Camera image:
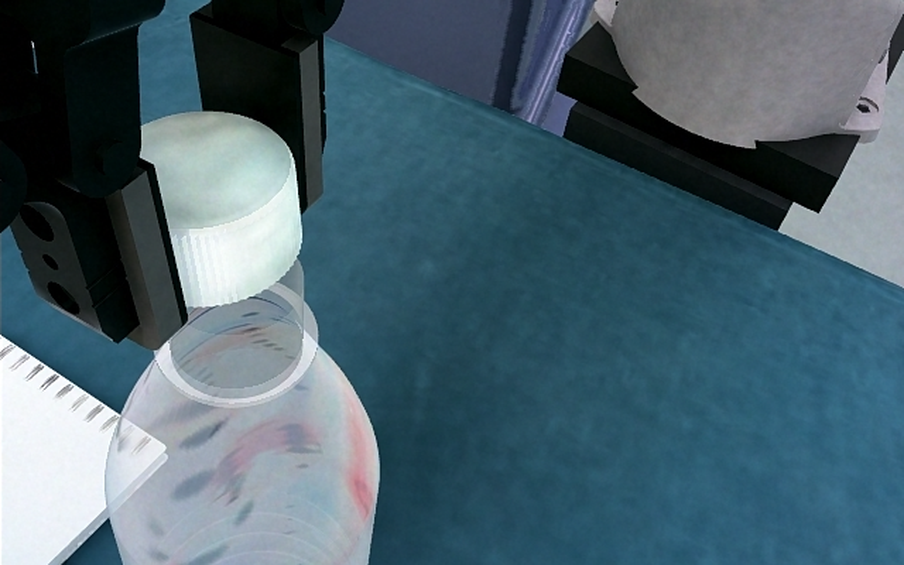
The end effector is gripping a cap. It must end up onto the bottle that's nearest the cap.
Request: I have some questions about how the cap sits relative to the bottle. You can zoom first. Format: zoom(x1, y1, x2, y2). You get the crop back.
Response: zoom(30, 60, 400, 430)
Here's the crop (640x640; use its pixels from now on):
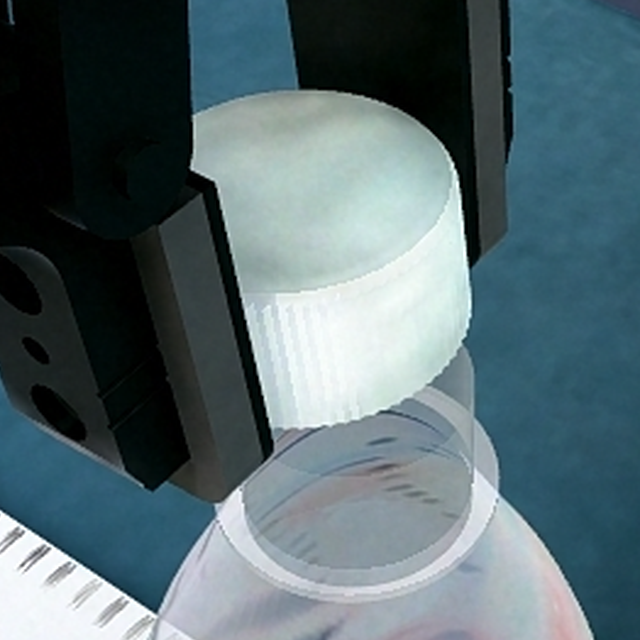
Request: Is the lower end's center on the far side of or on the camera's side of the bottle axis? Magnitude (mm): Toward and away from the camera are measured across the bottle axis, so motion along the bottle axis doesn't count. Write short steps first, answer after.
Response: Lower end at [312, 315], bottle at [358, 475]
Gap along the axis ≈ 24.0 mm
Pushed straight on, it lands at [325, 458]
Its miss has a component of 20.0 px away from the camera
Scale that way ≈ 6.85 px/mm
Offset = 20.0 / 6.85 = 2.9 mm
Answer: Far side, 2.9 mm
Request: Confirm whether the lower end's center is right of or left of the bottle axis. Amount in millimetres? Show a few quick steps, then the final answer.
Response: Lower end at [312, 315], bottle at [358, 475]
Gap along the axis ≈ 24.0 mm
Pushed straight on, it lands at [325, 458]
Its miss has a component of 30.9 px left
Scale that way ≈ 8.95 px/mm
Offset = 30.9 / 8.95 = 3.5 mm
Answer: Left, 3.5 mm
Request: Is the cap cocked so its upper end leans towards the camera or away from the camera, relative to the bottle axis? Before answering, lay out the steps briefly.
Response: If it were straight, the cap would be seen about 43° from end-on
It's seen about 47° from end-on
Its upper end leans 47 - 43 = 4° away from the camera, so its lower end points towards the camera
Answer: Away
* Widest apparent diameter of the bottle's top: 284 px
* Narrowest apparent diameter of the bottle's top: 219 px
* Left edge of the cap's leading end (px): [149, 333]
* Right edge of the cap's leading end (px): [471, 298]
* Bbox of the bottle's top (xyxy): [213, 371, 497, 591]
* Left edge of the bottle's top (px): [211, 488]
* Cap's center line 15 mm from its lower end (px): [293, 204]
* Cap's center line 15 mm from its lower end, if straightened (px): [303, 210]
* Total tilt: 5°
